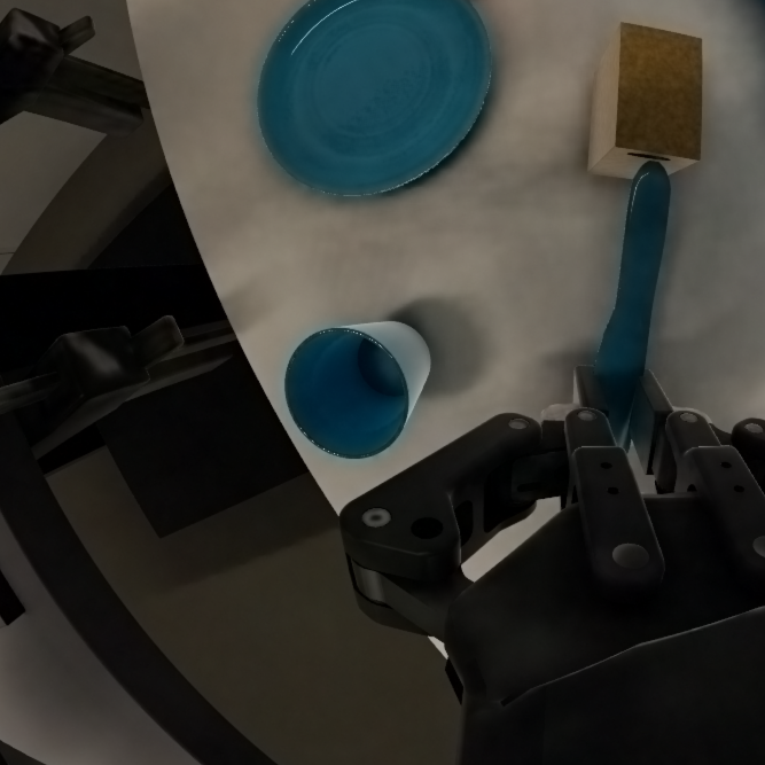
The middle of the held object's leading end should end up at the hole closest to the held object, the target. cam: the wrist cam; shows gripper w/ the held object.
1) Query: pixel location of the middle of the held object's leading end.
(654, 161)
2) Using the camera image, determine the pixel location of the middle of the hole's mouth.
(649, 156)
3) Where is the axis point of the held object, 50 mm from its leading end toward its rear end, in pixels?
(633, 318)
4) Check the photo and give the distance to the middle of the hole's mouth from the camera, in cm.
15.1 cm
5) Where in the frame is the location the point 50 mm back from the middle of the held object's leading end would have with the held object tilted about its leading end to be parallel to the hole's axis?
(639, 324)
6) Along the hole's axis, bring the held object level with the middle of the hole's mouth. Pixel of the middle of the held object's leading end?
(654, 157)
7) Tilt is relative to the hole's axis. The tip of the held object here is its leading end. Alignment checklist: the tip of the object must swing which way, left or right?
left
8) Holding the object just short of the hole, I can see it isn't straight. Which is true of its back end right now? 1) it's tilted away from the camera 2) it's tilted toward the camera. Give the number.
1
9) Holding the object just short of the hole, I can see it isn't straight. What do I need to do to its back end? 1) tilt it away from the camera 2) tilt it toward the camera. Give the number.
2
